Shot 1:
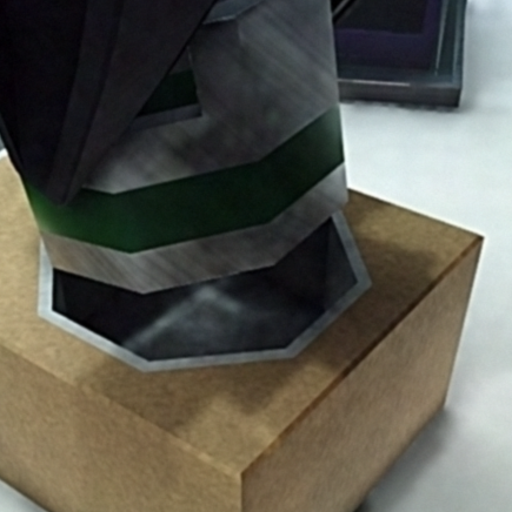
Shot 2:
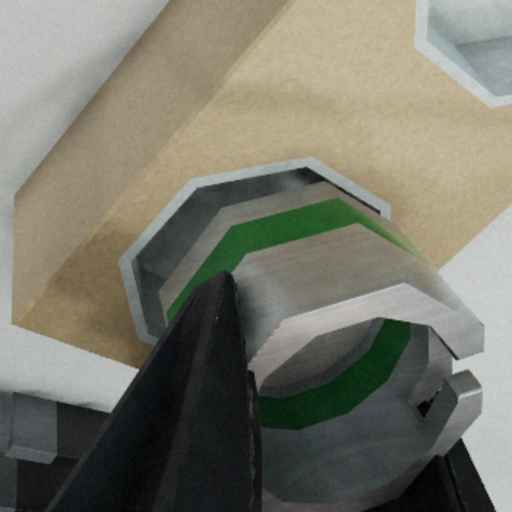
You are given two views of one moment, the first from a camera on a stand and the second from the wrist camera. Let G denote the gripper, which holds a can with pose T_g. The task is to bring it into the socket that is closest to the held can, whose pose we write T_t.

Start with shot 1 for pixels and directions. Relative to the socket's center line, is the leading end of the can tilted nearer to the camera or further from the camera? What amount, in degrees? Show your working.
If it were straight, the can would be seen about 58° from end-on
It's seen about 64° from end-on
Its tail end leans 64 - 58 = 6° further from the camera, so its leading end points nearer to the camera
Final answer: 6 degrees nearer
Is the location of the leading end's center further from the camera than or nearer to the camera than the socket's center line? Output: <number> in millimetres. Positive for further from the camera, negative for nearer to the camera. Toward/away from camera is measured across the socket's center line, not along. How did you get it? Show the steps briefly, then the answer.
Shot 1: leading end at [193, 208], socket at [199, 259]
Shot 2: leading end at [286, 296], socket at [262, 273]
Let g be the gap along the axis, d the offset away from shot 1's camera, and s the offset to the right in shot 1
s ≈ -0.5 mm
In shot 1 it looks 7.3 mm out along the axis: 0.82 g + 0.57 d = 7.3
In shot 2 it looks 2.6 mm across the axis (right is positive): 0.98 d - 0.22 s = 2.6
Solving: g = 7.1 mm, d = 2.5 mm
Final answer: 2.5
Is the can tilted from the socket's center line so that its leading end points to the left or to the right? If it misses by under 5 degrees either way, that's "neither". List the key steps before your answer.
Leading end at [193, 208]
10 mm back along its center line: [179, 142]
If it were straight, that would be at [190, 144]
The difference has a component of 11.5 px to the left
At about 7.32 px/mm, that's 11.5 / 7.32 = 1.6 mm
Its tail end leans asin(1.6 / 10) = 9° that way, so its leading end points to the right
Final answer: right
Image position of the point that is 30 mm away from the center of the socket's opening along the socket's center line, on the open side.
[191, 56]
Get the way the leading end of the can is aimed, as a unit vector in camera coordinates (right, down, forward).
[0.19, 0.75, 0.64]
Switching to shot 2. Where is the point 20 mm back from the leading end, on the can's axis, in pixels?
[328, 371]
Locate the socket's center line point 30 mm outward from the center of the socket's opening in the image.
[304, 409]
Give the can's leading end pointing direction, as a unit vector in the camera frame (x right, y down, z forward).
[-0.34, -0.46, 0.82]
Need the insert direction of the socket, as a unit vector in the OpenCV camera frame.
[-0.25, -0.60, 0.76]
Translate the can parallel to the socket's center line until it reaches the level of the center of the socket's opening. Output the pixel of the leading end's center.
[276, 268]
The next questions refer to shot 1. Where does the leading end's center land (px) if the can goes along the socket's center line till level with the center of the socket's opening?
[195, 249]
